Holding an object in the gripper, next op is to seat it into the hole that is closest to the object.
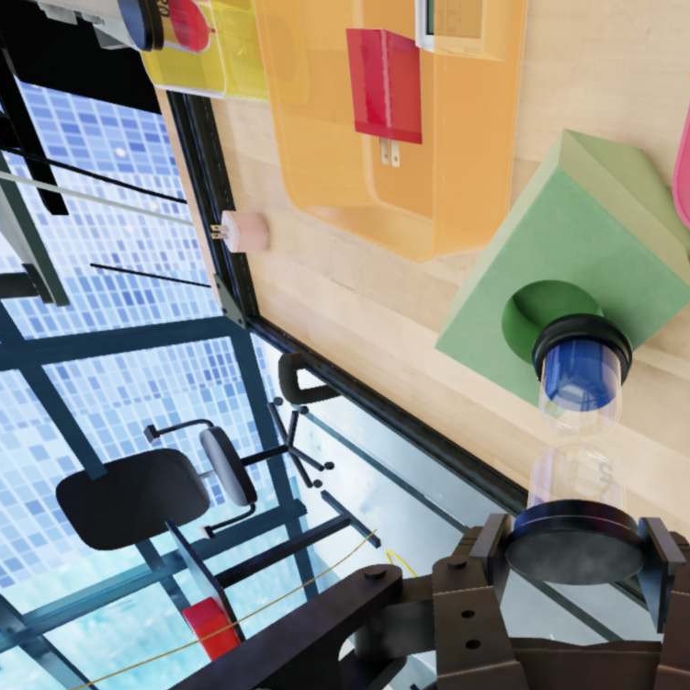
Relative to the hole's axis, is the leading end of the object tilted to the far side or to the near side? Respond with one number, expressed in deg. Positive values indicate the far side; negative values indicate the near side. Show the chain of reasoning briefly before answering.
Leading end at [582, 354]
50 mm back along its center line: [579, 438]
If it were straight, that would be at [579, 433]
The difference has a component of 5.4 px to the far side
At about 1.72 px/mm, that's 5.4 / 1.72 = 3.1 mm
Its tail end leans asin(3.1 / 50) = 4° that way, so its leading end points to the near side
So: -4
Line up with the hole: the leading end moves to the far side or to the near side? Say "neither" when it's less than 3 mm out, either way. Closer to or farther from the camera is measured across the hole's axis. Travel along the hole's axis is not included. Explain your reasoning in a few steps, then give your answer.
Leading end at [582, 354], hole at [553, 329]
Gap along the axis ≈ 8.5 mm
Pushed straight in, it lands at [582, 343]
Its miss has a component of 12.4 px to the far side
Scale that way ≈ 1.81 px/mm
Offset = 12.4 / 1.81 = 6.9 mm
So: near side
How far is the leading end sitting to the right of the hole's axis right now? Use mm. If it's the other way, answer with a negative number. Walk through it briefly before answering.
Leading end at [582, 354], hole at [553, 329]
Gap along the axis ≈ 8.5 mm
Pushed straight in, it lands at [582, 343]
Its miss has a component of 30.0 px right
Scale that way ≈ 2.12 px/mm
Offset = 30.0 / 2.12 = 14.2 mm
So: 14.2
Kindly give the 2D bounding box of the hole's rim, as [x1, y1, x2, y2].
[501, 279, 605, 369]
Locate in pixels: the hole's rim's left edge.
[501, 325]
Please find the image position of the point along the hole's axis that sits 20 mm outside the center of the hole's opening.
[550, 355]
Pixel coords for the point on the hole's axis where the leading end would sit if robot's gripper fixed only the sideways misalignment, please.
[552, 339]
